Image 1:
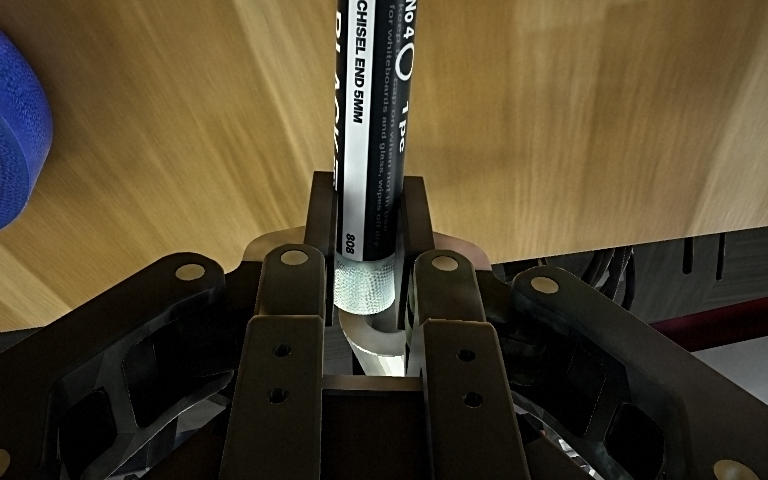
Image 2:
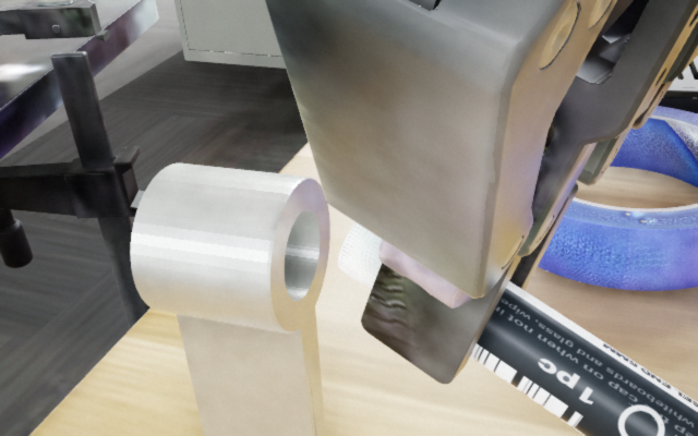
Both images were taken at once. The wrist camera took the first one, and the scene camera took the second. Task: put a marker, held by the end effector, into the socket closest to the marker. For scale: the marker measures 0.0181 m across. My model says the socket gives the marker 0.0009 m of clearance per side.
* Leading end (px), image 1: [362, 294]
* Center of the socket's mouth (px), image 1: [393, 303]
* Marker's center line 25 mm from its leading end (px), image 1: [366, 216]
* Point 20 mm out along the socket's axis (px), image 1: [379, 265]
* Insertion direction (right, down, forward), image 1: [0.20, 0.60, 0.78]
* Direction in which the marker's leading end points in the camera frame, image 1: [-0.06, 0.85, 0.53]
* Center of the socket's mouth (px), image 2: [302, 255]
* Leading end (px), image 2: [362, 233]
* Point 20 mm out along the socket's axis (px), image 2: [391, 267]
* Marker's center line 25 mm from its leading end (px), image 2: [458, 298]
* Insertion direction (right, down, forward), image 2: [-0.94, -0.11, 0.31]
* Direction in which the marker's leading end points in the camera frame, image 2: [-0.79, -0.52, 0.32]
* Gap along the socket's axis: 11.6 mm
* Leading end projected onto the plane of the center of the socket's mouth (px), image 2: [313, 227]
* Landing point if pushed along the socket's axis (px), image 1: [371, 315]
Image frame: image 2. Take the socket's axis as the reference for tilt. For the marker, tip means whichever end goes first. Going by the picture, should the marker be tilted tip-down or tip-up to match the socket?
tip-down
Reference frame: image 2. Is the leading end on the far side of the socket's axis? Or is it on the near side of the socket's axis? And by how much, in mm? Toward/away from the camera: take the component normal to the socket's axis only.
4.0 mm to the far side
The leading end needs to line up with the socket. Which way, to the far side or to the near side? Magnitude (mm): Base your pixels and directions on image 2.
4.0 mm to the near side
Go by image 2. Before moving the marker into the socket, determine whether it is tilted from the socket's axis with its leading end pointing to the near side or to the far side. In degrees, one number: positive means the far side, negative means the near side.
1.4
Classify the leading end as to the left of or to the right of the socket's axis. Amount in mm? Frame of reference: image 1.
7.4 mm left
